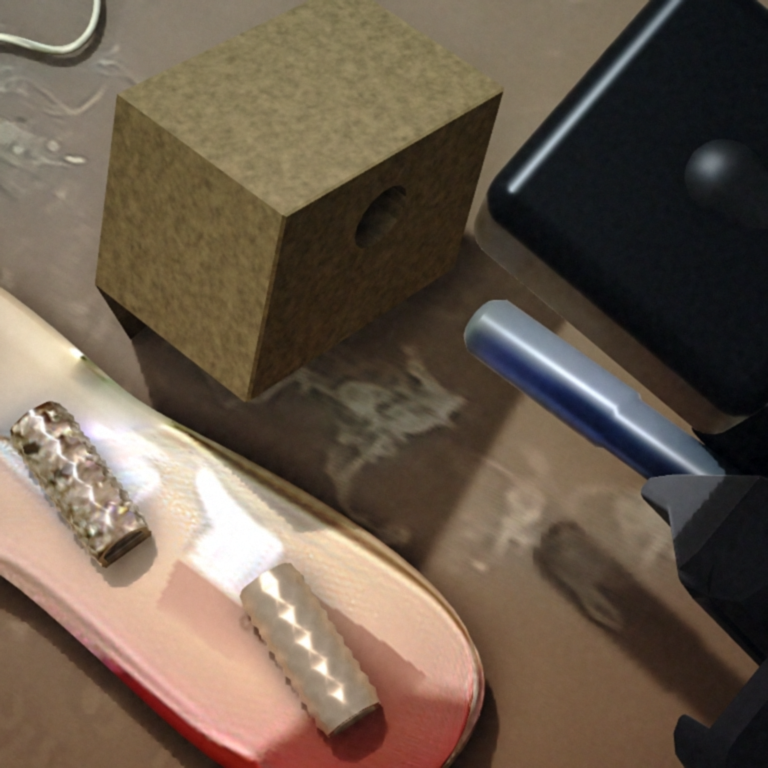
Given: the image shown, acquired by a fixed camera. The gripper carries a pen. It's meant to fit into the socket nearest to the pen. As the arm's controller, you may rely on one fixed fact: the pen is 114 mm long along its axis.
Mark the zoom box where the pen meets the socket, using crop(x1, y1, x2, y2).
crop(290, 120, 680, 510)
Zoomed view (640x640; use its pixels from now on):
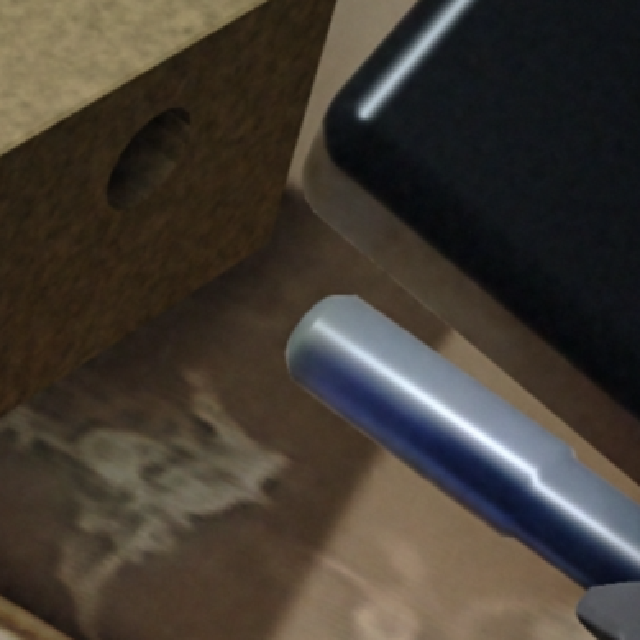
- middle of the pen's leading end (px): x=312, y=329
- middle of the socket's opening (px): x=149, y=159
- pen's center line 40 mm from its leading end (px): x=576, y=520
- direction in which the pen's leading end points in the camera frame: [-0.73, -0.56, 0.39]
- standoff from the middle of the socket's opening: 26 mm
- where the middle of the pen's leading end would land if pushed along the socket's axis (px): x=147, y=209
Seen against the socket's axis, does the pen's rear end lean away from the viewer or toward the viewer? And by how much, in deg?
toward, 1 degree
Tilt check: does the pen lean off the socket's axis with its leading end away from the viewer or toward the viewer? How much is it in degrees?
away, 1 degree
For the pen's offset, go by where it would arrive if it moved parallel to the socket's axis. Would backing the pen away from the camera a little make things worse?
Yes
